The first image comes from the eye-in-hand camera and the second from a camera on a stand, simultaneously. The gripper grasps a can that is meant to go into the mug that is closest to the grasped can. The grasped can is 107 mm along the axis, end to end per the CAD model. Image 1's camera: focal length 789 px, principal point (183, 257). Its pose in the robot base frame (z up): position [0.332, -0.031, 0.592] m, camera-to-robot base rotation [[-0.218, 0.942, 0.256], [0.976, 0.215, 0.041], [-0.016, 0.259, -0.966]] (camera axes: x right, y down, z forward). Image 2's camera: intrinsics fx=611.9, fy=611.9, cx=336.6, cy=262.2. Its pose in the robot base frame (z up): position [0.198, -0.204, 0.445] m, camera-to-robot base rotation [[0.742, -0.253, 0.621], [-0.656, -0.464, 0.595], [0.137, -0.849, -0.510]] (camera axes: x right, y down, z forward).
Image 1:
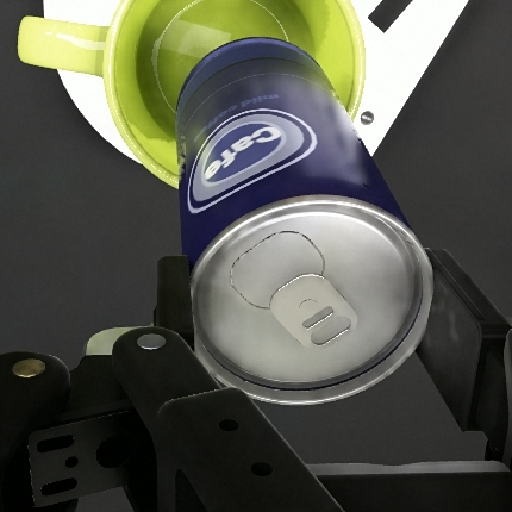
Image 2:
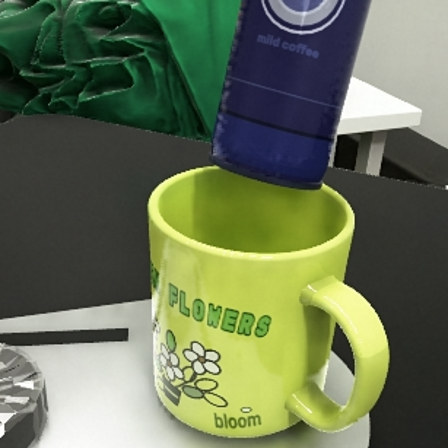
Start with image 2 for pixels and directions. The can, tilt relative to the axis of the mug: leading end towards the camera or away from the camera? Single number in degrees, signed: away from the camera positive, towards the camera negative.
-15

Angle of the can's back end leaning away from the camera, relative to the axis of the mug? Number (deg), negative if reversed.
15

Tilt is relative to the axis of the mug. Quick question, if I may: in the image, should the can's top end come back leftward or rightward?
It should come back 9° leftward.

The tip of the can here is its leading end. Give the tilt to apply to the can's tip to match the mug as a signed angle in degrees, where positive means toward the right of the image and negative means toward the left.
+9°

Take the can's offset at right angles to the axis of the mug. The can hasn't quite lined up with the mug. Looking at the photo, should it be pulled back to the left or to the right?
It should be pulled back to the left.

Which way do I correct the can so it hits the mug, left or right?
left

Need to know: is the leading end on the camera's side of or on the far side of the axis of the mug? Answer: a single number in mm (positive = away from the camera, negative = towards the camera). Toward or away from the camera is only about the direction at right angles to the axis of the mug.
13.8

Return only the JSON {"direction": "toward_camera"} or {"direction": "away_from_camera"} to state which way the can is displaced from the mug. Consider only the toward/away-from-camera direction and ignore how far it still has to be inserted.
{"direction": "away_from_camera"}

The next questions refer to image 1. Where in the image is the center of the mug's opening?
(234, 72)

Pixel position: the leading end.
(254, 114)

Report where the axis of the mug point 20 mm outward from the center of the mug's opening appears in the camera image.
(237, 74)

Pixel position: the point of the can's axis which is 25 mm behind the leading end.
(263, 146)

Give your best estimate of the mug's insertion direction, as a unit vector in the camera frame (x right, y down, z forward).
[0.02, -0.26, 0.97]

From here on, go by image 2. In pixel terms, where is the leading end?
(265, 173)

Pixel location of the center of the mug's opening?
(254, 204)

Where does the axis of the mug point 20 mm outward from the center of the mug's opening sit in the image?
(257, 159)

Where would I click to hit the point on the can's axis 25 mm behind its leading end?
(279, 115)

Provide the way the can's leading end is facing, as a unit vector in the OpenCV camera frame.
[-0.26, 0.93, 0.26]

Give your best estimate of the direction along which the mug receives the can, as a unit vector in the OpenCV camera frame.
[-0.14, 0.85, 0.51]

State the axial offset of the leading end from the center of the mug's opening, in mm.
8.6

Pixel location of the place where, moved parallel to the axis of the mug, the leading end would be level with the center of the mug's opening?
(263, 191)

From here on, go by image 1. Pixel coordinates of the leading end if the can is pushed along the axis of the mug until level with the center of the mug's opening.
(252, 112)
